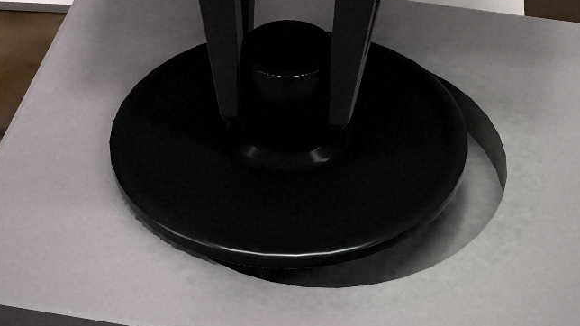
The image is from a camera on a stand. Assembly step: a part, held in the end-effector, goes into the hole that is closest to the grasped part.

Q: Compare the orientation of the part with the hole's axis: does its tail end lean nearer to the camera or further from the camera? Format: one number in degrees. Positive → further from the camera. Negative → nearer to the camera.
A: 1
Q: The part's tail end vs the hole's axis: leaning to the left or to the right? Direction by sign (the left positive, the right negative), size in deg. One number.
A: 1
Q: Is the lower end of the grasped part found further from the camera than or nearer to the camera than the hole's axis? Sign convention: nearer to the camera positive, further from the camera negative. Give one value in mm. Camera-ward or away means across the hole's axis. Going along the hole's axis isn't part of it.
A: -3
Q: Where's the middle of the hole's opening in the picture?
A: [326, 159]
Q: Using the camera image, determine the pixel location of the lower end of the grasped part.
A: [288, 147]
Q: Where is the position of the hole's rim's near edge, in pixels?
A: [326, 288]
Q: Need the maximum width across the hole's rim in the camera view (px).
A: 361 px
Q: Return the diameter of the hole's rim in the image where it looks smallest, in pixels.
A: 237 px
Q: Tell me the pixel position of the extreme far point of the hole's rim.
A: [326, 48]
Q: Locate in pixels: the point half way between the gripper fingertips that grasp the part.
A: [286, 121]
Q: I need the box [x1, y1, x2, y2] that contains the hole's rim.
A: [146, 49, 507, 287]
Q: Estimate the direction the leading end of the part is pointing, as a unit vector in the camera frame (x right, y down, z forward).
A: [0.00, 0.75, 0.66]
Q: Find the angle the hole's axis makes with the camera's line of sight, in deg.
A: 49°
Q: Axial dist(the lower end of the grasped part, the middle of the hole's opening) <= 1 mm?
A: Yes
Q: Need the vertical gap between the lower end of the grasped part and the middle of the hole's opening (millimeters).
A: 1 mm
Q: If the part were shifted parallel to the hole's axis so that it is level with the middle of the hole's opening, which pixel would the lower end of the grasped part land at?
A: [288, 149]
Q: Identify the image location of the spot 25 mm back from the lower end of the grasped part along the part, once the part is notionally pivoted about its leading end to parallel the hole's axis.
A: [289, 54]
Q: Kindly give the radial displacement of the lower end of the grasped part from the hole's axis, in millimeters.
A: 9 mm
